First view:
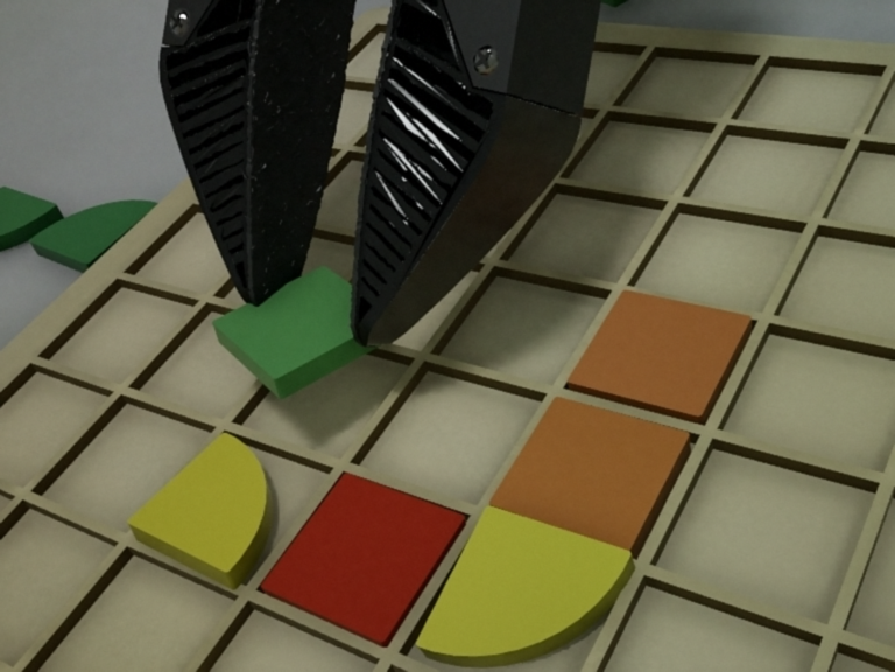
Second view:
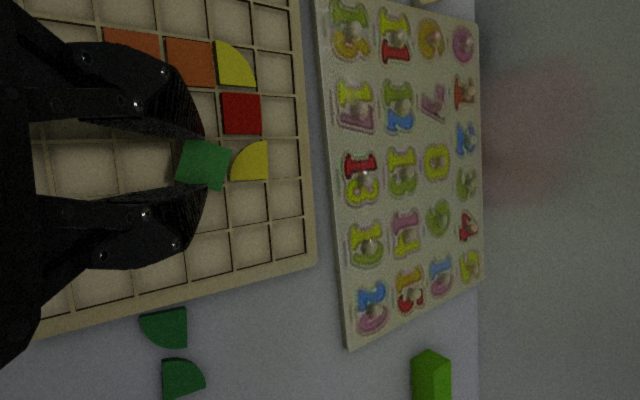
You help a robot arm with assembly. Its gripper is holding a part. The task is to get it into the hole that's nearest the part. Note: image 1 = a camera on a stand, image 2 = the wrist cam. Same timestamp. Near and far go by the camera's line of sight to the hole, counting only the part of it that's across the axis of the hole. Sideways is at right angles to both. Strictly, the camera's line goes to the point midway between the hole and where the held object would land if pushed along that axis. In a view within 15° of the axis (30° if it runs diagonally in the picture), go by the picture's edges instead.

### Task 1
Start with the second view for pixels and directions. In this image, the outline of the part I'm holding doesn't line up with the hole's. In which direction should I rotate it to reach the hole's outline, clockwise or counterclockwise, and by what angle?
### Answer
Counterclockwise, 21°.
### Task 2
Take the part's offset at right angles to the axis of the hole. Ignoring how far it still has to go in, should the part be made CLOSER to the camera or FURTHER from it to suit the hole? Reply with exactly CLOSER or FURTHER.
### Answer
FURTHER
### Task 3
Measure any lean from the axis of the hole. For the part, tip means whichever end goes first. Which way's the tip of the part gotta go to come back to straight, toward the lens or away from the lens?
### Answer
Toward
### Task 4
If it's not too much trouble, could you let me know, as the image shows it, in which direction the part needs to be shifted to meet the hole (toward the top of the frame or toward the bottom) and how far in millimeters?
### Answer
Toward the top of the frame, 0.7 mm
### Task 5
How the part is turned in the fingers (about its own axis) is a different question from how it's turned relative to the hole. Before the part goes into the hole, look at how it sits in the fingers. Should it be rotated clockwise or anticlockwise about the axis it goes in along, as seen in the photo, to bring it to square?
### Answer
It should be rotated anticlockwise.
